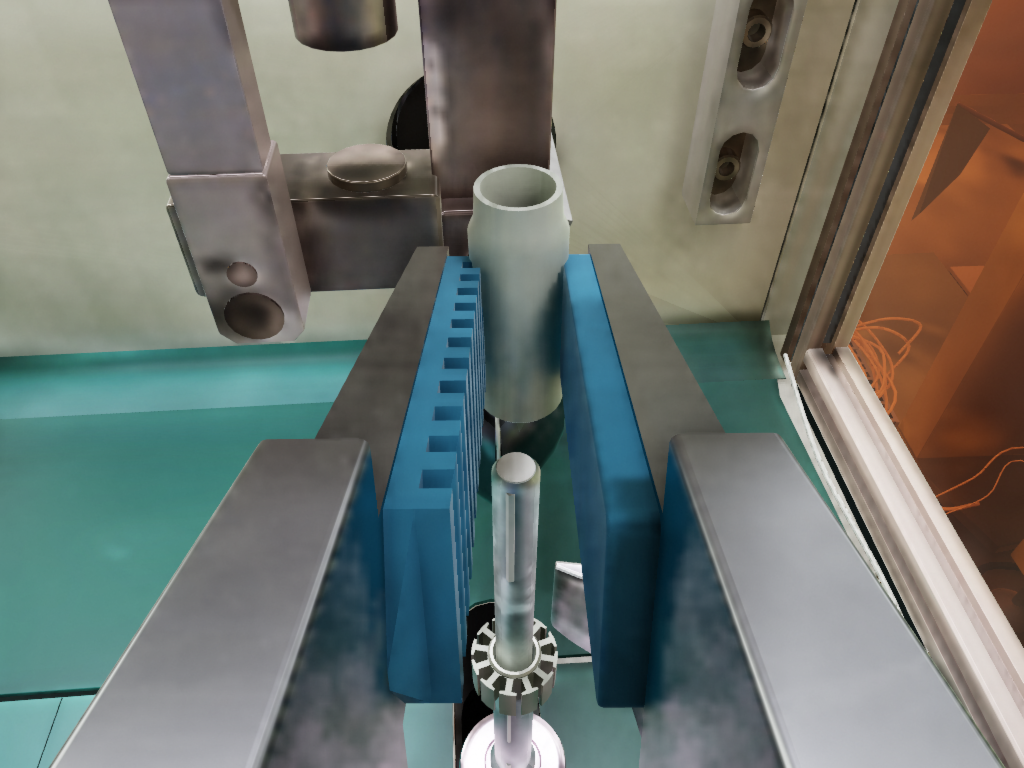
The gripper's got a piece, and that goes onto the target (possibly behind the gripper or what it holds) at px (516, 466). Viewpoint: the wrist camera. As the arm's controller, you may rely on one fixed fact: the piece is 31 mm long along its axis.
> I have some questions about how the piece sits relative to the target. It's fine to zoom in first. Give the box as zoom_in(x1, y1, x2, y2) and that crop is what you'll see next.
zoom_in(210, 110, 690, 590)
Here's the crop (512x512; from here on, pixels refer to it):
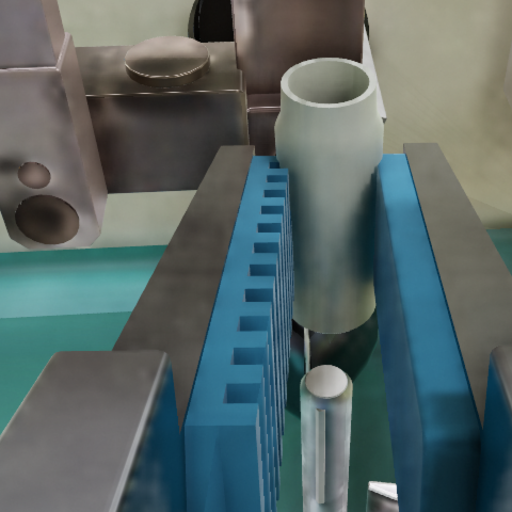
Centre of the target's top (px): [326, 380]
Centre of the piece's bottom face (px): [331, 303]
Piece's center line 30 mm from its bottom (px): [328, 86]
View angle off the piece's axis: 44°
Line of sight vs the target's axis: 39°
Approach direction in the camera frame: [0.00, 0.71, 0.70]
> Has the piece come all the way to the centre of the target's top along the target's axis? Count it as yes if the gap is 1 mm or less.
No
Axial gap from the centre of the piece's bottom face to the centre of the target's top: 17.7 mm
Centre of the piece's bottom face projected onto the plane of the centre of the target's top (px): [329, 393]
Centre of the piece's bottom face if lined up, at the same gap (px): [327, 290]
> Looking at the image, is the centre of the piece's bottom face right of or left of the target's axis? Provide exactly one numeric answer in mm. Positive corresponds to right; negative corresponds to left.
0.5
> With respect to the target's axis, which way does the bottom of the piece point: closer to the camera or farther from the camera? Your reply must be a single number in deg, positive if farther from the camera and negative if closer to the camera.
0
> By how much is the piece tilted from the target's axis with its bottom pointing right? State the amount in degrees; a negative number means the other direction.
1
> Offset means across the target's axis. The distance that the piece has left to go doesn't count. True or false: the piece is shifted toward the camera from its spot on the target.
True
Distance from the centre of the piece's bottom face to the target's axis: 2.3 mm
